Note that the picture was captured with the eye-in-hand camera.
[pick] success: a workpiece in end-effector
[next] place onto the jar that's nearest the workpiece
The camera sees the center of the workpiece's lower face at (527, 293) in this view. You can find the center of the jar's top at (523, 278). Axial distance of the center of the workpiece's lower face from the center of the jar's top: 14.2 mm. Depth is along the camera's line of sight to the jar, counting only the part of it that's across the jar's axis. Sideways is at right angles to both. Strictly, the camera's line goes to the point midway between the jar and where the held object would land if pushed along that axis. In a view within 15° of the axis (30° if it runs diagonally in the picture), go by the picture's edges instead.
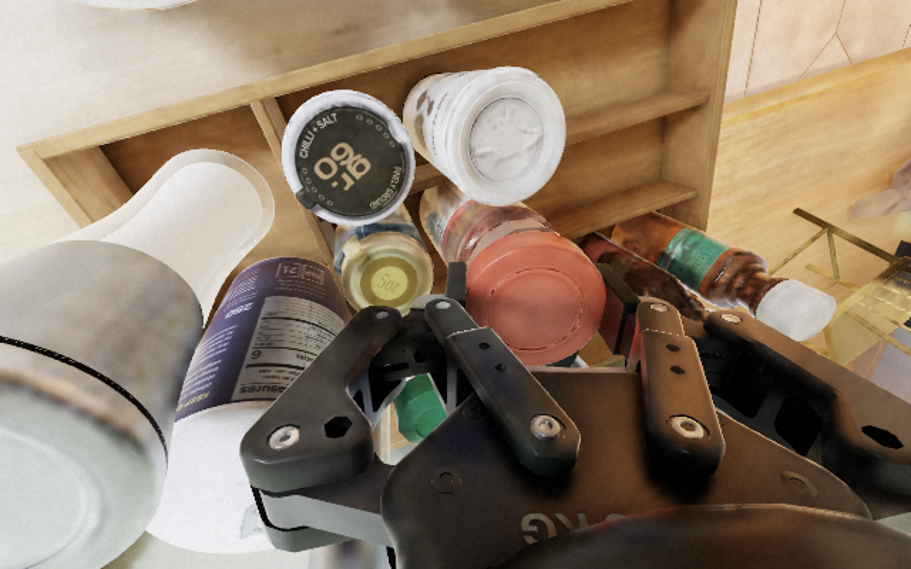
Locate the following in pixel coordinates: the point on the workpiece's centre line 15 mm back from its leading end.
(534, 312)
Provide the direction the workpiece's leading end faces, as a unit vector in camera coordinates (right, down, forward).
[0.00, -0.48, 0.88]
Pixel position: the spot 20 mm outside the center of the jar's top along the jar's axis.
(544, 299)
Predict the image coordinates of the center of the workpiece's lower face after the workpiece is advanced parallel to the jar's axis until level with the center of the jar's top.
(513, 277)
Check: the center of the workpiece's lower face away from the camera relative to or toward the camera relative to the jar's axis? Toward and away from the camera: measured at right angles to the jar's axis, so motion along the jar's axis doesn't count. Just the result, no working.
toward
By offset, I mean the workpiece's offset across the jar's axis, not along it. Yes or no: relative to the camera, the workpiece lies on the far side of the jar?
No
